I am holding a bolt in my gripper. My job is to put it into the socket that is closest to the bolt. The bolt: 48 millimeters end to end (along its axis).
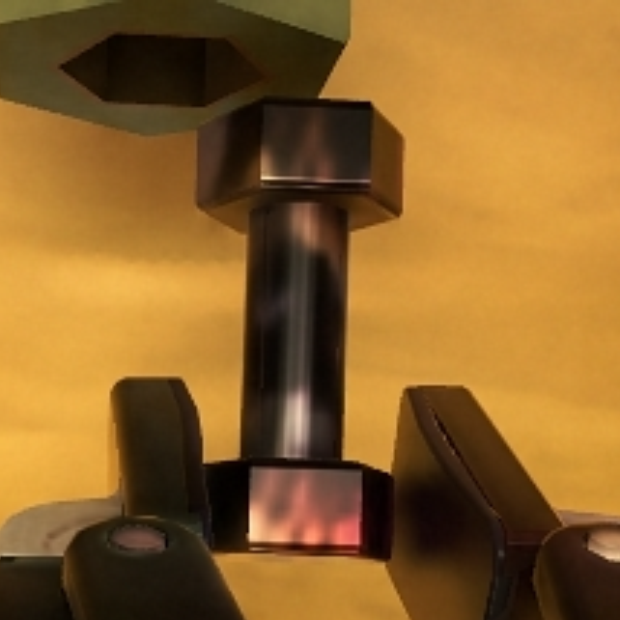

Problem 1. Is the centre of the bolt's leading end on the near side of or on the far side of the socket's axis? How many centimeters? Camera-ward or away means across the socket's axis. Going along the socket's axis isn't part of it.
0.3 cm to the near side

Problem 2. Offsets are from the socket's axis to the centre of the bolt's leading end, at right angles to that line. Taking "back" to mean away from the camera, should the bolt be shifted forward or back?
back
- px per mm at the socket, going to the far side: 3.4
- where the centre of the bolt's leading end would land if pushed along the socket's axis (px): [303, 61]

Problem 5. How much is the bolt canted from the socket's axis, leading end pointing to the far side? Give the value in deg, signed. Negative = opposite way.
-1.5

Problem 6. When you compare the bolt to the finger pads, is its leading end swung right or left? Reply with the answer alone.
right
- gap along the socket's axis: 0.7 cm
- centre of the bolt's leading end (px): [301, 121]
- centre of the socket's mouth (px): [162, 72]
